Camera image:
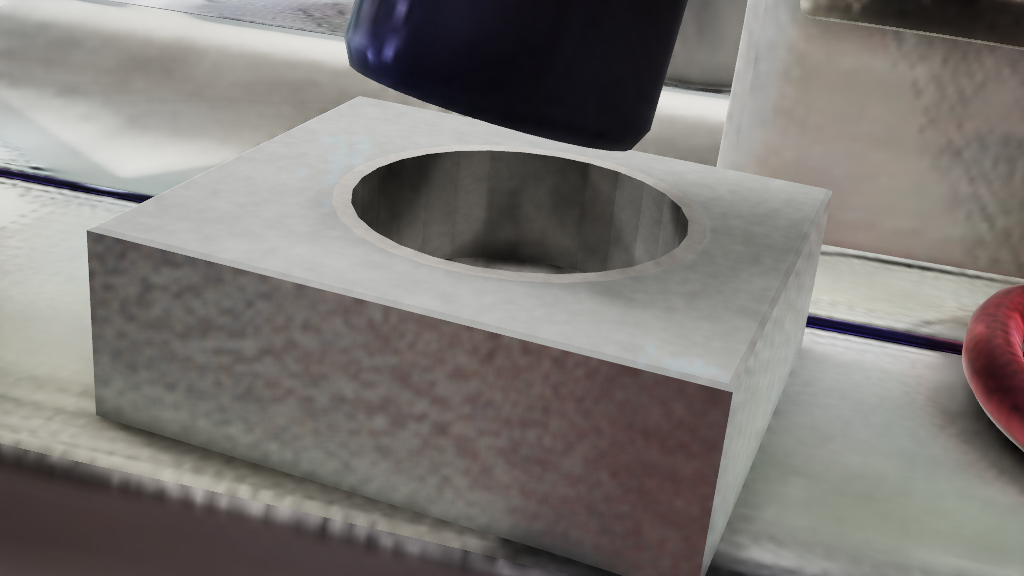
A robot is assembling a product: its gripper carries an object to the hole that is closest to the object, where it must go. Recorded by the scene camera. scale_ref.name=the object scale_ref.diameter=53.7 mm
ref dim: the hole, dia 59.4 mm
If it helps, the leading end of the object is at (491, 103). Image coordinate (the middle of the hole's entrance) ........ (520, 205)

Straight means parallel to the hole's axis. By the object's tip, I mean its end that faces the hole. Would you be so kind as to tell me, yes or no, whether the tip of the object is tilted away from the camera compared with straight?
No
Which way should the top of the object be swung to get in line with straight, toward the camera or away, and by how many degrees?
Toward the camera, 10°
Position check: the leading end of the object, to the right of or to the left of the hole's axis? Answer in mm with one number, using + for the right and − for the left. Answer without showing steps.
-6.5
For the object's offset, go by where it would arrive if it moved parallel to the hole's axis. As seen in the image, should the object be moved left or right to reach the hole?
Right
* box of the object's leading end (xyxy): [345, 58, 635, 152]
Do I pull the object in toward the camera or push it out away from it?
Push it out away from the camera, 1.4 mm.
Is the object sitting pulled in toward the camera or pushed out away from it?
Pulled in toward the camera, 1.4 mm.
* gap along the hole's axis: 18.3 mm
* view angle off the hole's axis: 70°
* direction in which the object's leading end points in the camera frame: [-0.29, 0.93, 0.24]
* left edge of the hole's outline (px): (351, 189)
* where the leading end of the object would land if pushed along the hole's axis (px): (483, 204)
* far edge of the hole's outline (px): (523, 152)
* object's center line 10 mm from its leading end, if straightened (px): (496, 45)
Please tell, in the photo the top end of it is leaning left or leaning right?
right
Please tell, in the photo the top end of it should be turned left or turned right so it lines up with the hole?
left
